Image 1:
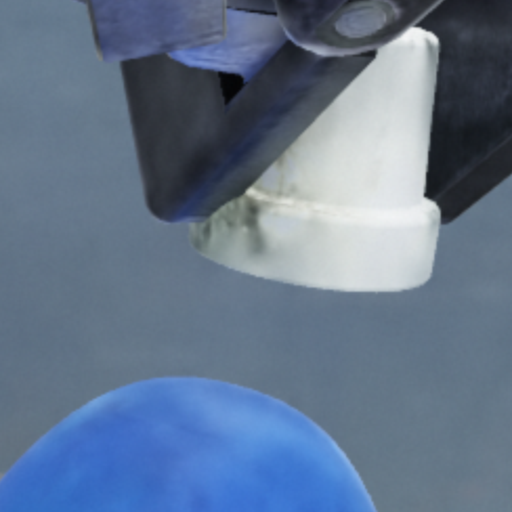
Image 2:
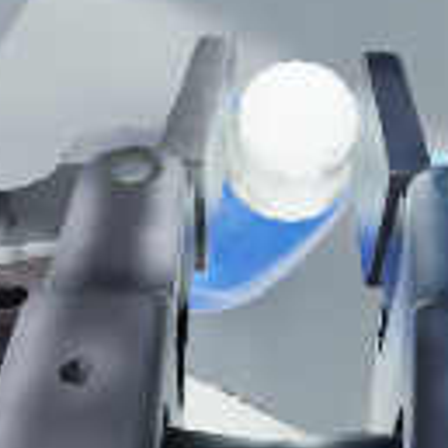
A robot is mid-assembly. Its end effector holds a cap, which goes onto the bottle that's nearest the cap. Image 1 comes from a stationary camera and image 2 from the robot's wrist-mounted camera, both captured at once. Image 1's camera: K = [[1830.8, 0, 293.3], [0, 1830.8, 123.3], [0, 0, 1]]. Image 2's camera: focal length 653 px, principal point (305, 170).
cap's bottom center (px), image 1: (308, 258)
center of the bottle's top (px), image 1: (206, 396)
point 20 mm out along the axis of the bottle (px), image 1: (242, 205)
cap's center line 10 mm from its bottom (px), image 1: (323, 164)
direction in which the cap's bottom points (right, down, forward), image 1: [-0.15, 0.98, 0.16]
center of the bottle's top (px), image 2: (231, 182)
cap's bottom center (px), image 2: (289, 156)
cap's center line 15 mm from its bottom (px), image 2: (294, 134)
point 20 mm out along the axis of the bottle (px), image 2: (229, 164)
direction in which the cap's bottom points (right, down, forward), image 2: [-0.08, 0.22, 0.97]
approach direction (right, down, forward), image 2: [-0.10, 0.18, 0.98]
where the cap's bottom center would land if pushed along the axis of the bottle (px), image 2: (284, 168)
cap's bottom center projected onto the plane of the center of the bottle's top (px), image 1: (284, 382)
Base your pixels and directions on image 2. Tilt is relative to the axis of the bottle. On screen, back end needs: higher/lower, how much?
Lower, 2.6°
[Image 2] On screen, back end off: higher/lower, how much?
Higher, 2.6°
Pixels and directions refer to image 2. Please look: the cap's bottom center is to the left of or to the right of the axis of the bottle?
right
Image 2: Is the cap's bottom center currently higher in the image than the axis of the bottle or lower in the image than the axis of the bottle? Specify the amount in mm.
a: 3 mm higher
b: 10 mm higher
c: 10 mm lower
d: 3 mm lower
a
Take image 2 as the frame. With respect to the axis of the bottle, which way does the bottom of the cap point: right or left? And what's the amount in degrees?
right, 0.8°
